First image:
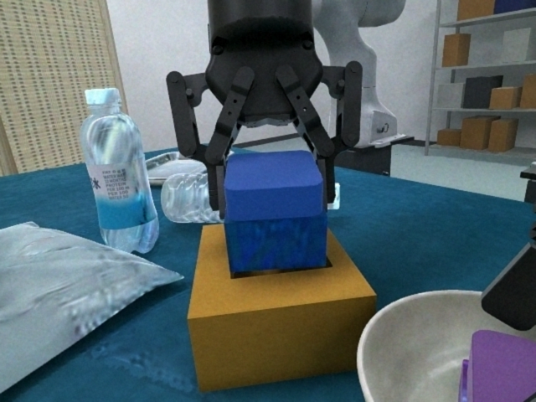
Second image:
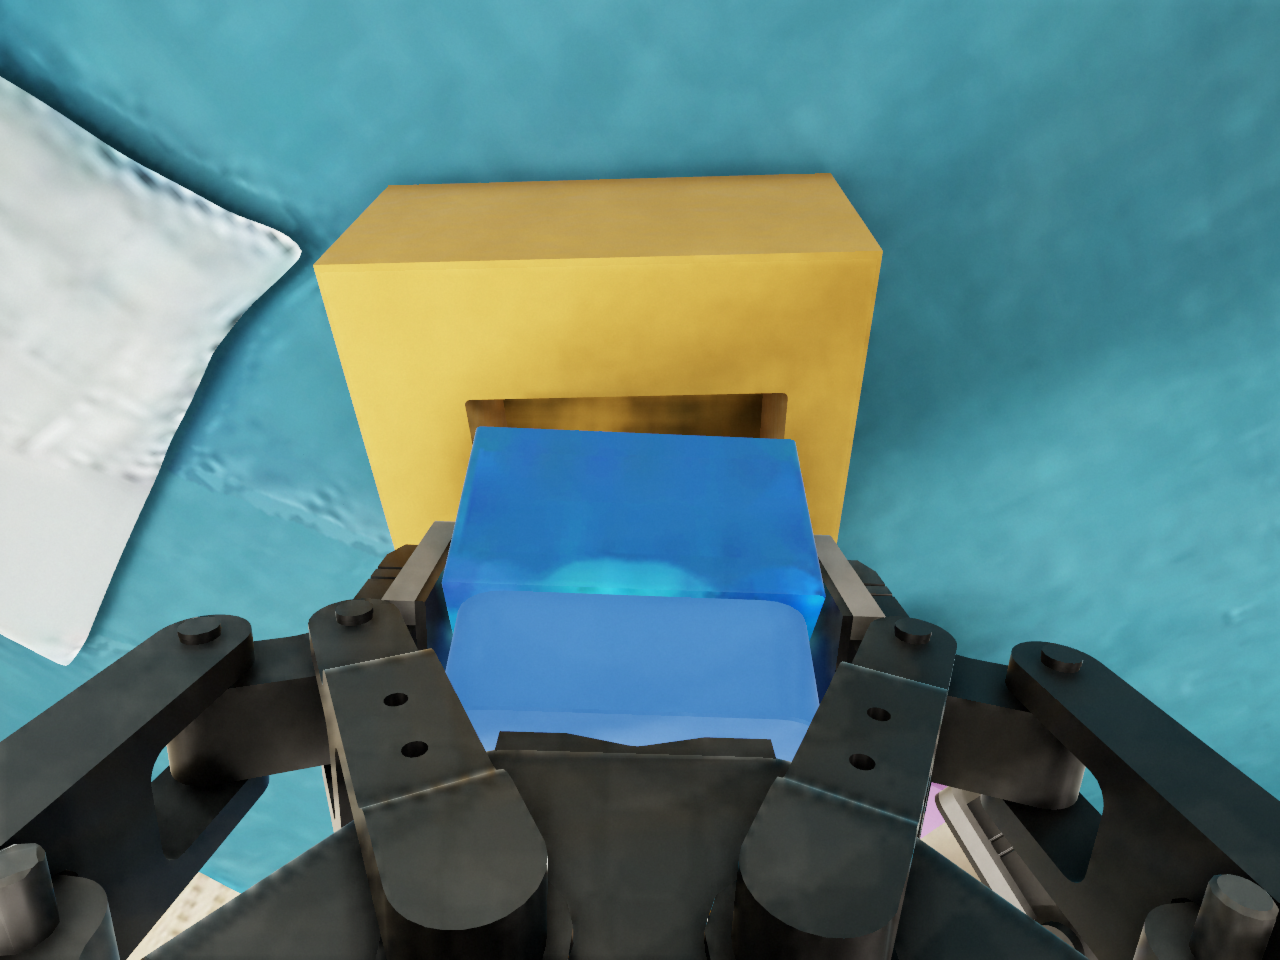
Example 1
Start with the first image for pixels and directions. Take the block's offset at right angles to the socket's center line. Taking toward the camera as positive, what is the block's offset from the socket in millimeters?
-1.0 mm

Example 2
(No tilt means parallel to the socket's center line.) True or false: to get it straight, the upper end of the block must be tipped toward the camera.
False

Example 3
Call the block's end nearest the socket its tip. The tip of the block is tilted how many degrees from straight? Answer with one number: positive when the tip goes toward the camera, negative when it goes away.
-9°

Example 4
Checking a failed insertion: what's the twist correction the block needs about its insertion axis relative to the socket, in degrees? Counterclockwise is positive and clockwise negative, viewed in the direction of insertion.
5°

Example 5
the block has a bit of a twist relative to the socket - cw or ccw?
cw

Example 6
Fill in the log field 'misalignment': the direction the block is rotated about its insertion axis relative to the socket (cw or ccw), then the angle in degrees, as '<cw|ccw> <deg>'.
cw 5
